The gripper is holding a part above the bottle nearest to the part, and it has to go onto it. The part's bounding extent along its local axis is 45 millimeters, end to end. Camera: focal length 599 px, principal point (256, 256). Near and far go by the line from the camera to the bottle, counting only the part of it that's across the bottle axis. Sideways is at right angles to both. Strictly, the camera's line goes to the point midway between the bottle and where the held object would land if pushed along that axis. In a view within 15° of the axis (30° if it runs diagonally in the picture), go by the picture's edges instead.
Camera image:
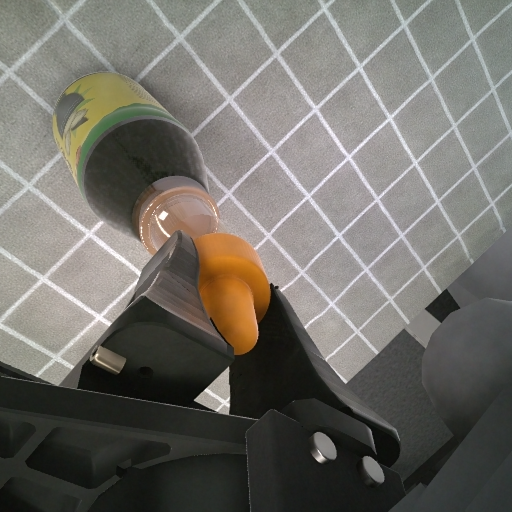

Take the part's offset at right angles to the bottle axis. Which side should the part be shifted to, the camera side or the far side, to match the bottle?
The camera side, 2.6 mm.
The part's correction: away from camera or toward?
Toward the camera.
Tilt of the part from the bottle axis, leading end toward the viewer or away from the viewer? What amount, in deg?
13° away
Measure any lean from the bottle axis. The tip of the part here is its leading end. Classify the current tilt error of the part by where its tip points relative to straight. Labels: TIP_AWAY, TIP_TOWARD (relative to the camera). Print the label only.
TIP_AWAY
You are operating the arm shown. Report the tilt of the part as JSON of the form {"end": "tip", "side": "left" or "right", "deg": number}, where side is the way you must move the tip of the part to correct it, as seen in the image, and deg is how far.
{"end": "tip", "side": "left", "deg": 7}
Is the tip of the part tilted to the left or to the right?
The tip is tilted to the right.
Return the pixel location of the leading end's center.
(216, 275)
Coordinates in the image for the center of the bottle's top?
(183, 228)
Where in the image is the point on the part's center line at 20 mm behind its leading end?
(226, 302)
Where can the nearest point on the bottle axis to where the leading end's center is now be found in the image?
(213, 270)
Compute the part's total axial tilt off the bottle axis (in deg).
15
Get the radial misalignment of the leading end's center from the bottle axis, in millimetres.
2.6
